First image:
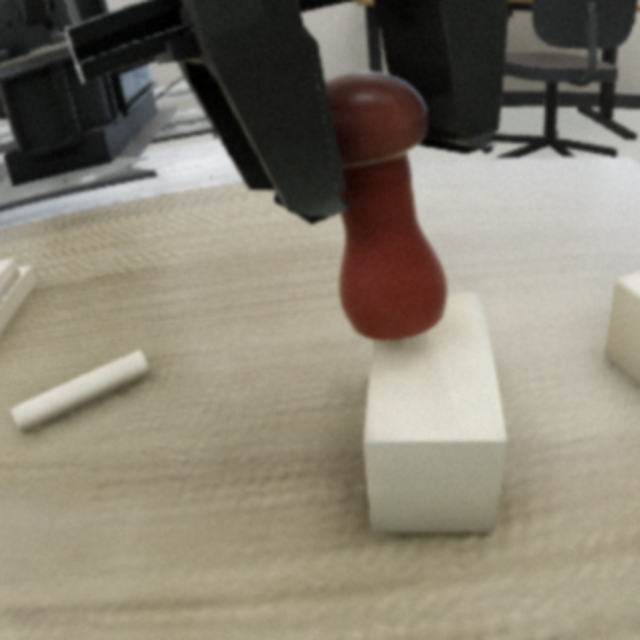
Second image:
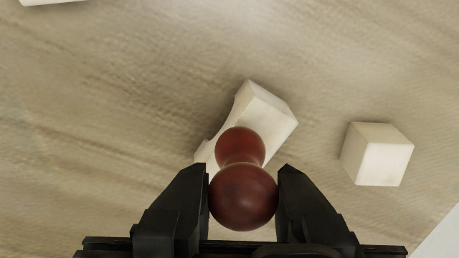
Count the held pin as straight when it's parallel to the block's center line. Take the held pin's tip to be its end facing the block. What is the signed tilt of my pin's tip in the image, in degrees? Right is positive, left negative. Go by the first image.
7°
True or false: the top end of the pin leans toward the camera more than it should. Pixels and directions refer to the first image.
False
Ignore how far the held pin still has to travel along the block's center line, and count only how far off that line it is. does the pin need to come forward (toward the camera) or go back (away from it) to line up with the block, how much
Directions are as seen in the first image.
forward, 5.5 mm
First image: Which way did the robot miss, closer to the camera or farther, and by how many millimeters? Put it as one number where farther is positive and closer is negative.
+5.5 mm
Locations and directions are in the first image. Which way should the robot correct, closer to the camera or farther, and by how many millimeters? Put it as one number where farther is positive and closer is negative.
-5.5 mm
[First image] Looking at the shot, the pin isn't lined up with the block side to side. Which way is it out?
Left
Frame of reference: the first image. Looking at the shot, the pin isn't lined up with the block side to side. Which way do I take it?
Right
